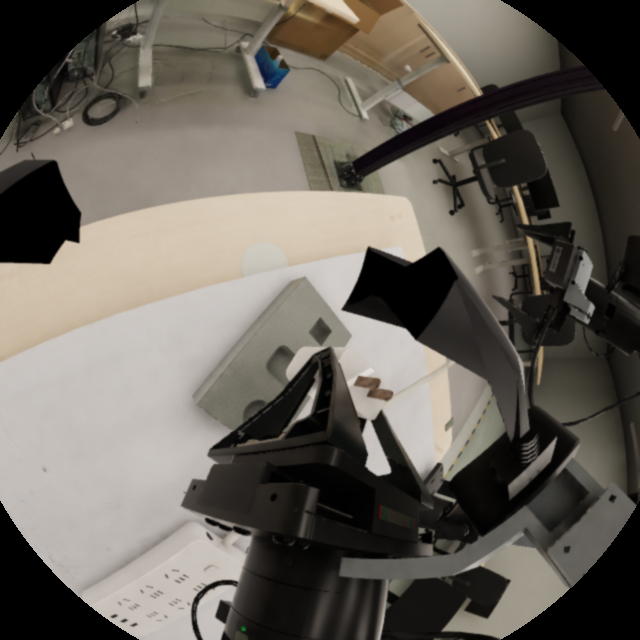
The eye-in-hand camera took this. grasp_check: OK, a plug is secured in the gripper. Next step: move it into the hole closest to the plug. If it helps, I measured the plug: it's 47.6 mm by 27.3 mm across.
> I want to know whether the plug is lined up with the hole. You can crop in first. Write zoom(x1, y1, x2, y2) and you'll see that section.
zoom(240, 280, 450, 490)
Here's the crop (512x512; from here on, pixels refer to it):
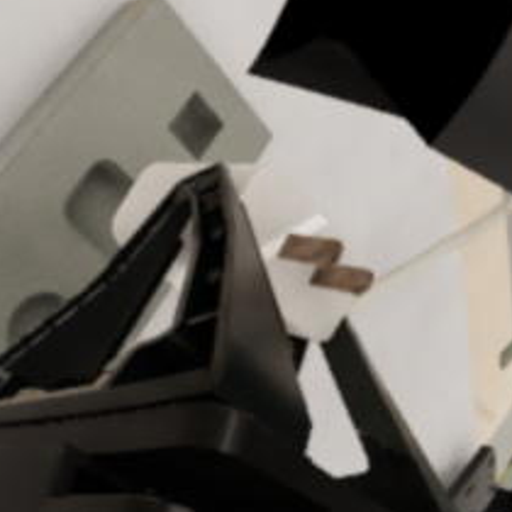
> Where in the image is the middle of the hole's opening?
[124, 223]
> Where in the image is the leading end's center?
[182, 237]
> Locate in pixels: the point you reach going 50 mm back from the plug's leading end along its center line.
[303, 260]
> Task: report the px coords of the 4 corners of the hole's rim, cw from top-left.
[104, 150], [185, 233], [144, 291], [55, 211]
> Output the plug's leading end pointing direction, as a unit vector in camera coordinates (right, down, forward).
[-0.57, 0.07, 0.81]
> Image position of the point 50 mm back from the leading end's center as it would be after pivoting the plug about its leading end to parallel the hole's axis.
[308, 265]
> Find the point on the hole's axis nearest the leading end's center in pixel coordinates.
[202, 242]
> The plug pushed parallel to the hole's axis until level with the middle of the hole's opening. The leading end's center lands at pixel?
[106, 219]
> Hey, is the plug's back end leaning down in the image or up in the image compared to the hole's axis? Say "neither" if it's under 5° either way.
neither
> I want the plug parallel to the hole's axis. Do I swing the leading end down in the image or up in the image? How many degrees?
up, 1°
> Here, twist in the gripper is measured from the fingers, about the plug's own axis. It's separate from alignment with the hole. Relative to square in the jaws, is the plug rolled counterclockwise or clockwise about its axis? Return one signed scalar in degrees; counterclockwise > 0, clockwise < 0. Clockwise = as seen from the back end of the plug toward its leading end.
5
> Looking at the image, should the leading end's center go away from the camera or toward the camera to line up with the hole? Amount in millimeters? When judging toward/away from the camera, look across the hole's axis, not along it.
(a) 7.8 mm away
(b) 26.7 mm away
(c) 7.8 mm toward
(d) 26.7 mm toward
a
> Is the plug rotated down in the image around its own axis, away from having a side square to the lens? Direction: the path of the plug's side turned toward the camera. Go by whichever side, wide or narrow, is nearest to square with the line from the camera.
no
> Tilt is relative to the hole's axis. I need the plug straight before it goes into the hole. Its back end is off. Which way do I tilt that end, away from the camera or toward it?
Away from the camera.
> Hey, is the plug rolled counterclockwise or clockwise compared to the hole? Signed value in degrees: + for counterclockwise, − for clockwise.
5
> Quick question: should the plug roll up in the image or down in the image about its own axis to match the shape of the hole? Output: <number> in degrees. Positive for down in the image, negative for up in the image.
-5
